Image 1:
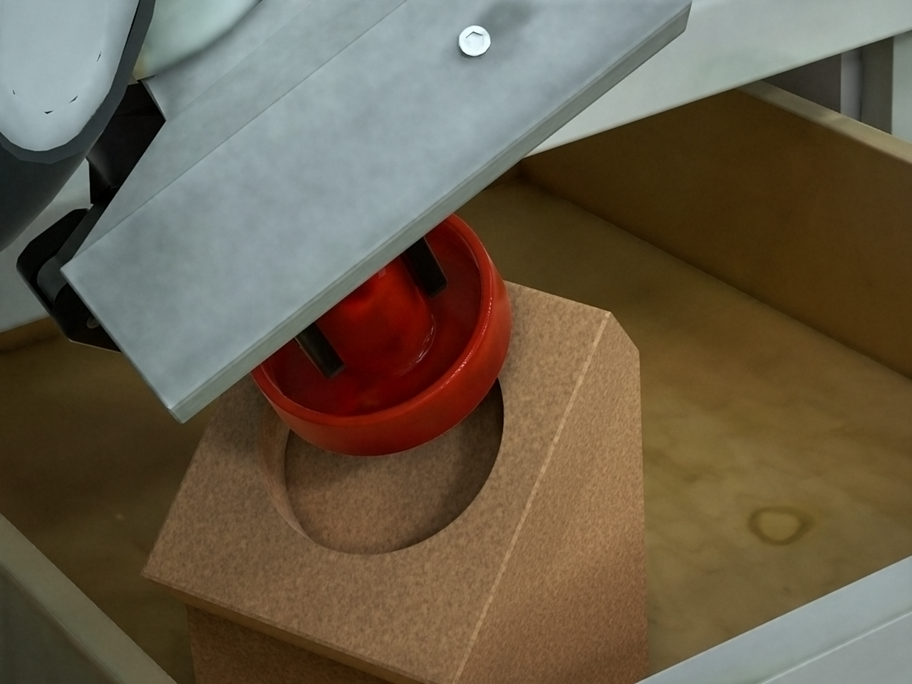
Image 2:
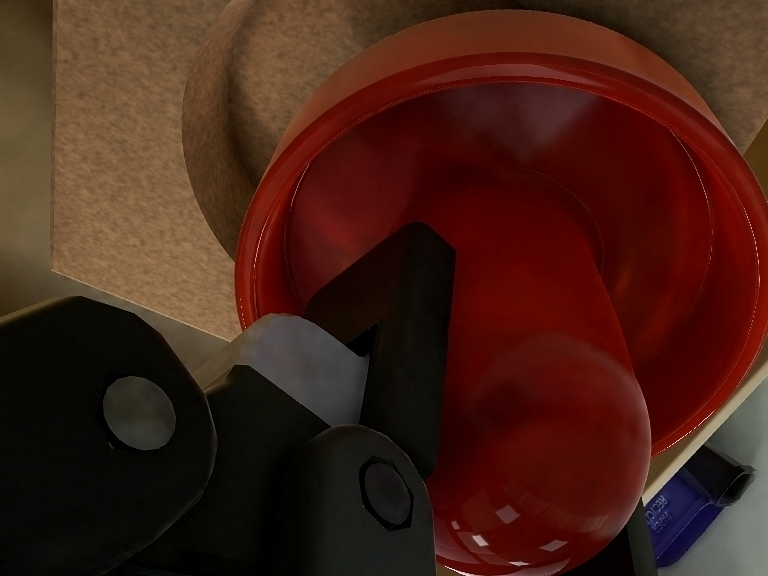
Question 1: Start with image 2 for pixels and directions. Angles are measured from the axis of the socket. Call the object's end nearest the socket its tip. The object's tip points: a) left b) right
a
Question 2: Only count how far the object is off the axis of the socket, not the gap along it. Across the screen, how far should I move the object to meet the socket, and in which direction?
22 mm to the left
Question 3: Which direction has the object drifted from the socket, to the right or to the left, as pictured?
It has drifted to the right.
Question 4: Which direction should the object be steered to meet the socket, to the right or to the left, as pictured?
It should be steered to the left.
